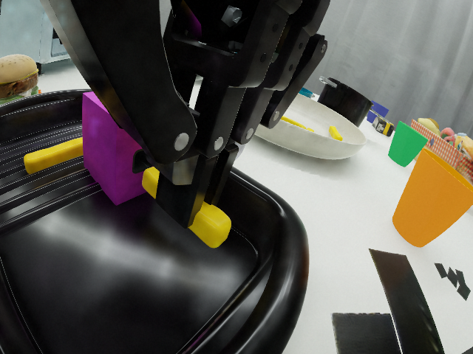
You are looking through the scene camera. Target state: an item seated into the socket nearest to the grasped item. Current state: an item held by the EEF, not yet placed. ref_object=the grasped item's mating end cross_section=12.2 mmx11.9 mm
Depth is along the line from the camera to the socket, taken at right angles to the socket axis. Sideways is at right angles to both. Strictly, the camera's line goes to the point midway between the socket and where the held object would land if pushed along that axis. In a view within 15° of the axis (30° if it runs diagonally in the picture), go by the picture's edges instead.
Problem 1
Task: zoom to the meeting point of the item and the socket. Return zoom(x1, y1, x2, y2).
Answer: zoom(70, 100, 170, 200)
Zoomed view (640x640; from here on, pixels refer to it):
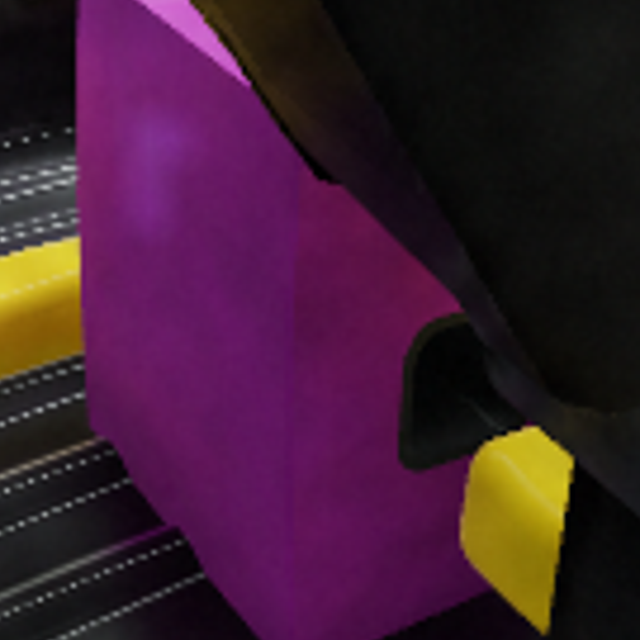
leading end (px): [501, 472]
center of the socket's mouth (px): [471, 384]
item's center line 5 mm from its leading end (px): [537, 504]
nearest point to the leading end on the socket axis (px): [537, 439]
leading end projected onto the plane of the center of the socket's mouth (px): [435, 415]

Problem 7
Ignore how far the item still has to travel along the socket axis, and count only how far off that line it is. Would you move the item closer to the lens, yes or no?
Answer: No

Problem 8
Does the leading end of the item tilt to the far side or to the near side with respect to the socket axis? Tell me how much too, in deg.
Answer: near side, 0.5°
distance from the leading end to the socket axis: 4.2 mm
